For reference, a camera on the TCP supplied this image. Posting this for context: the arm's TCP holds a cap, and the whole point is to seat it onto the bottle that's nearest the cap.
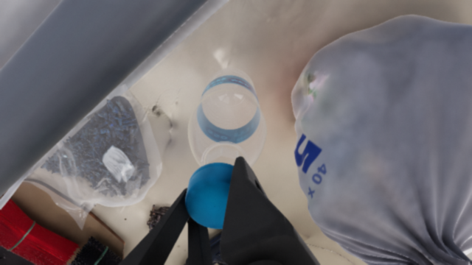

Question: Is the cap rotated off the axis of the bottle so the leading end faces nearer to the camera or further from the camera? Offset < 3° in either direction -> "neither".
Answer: Nearer

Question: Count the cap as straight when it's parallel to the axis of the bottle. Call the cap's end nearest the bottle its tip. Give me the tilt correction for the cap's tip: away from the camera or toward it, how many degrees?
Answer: Away from the camera, 6°

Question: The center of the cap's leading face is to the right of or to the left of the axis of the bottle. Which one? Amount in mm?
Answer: Left, 2.1 mm

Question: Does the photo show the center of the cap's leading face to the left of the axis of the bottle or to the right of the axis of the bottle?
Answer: Left

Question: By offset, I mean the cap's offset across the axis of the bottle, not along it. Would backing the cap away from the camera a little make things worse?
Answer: No

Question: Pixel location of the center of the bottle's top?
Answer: (224, 174)

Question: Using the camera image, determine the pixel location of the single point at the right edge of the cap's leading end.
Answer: (250, 190)

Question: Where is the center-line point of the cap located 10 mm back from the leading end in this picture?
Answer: (218, 200)

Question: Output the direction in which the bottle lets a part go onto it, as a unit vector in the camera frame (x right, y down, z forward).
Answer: [0.00, -0.36, 0.93]

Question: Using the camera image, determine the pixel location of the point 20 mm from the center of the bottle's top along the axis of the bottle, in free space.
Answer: (223, 192)

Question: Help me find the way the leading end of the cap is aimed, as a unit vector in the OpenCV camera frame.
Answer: [0.01, -0.46, 0.89]

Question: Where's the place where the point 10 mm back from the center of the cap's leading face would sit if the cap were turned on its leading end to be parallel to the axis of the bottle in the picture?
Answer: (218, 198)

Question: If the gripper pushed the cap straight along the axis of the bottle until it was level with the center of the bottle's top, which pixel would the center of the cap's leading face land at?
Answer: (221, 170)
